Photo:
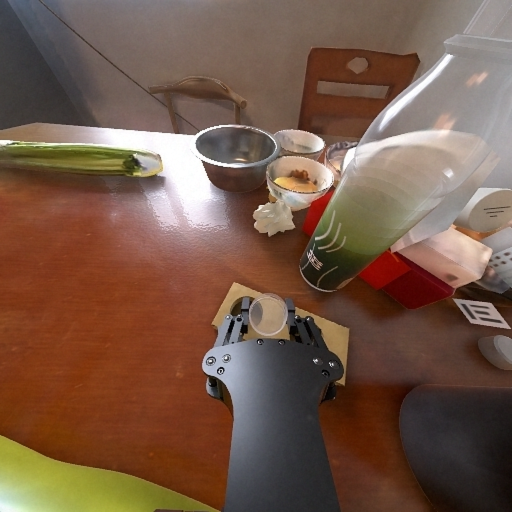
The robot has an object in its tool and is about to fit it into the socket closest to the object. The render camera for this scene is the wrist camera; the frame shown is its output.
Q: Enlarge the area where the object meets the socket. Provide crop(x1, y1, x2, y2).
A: crop(210, 260, 330, 380)
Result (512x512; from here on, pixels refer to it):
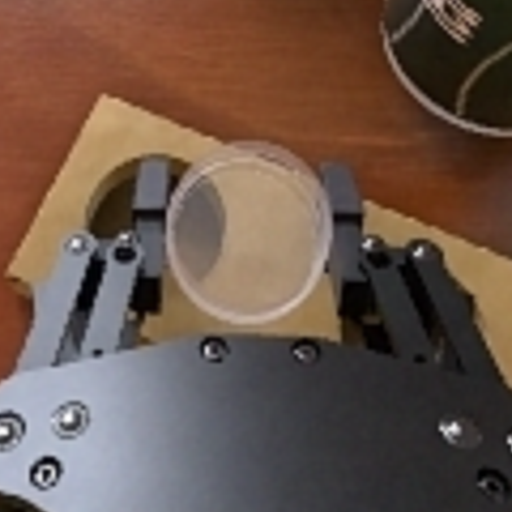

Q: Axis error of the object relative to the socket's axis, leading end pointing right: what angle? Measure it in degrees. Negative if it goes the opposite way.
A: +2

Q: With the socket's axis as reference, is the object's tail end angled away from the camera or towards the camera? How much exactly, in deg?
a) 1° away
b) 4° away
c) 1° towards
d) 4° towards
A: d

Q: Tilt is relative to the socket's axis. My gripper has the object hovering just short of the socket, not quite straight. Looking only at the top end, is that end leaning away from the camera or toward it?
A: Toward the camera.

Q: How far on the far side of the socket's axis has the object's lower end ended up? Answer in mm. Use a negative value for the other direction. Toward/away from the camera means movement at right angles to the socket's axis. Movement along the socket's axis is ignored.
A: -4.8

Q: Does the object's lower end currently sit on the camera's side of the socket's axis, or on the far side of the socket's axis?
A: camera's side

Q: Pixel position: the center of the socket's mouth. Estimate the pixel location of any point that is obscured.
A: (155, 222)

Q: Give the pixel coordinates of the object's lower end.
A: (243, 242)

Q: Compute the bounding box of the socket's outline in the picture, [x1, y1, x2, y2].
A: [83, 154, 226, 298]

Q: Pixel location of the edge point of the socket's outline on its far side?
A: (172, 156)

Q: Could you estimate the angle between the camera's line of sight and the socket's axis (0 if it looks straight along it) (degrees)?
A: 16°

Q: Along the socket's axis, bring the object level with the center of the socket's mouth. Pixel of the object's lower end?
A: (235, 261)

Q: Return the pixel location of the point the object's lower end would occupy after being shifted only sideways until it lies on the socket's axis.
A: (156, 200)
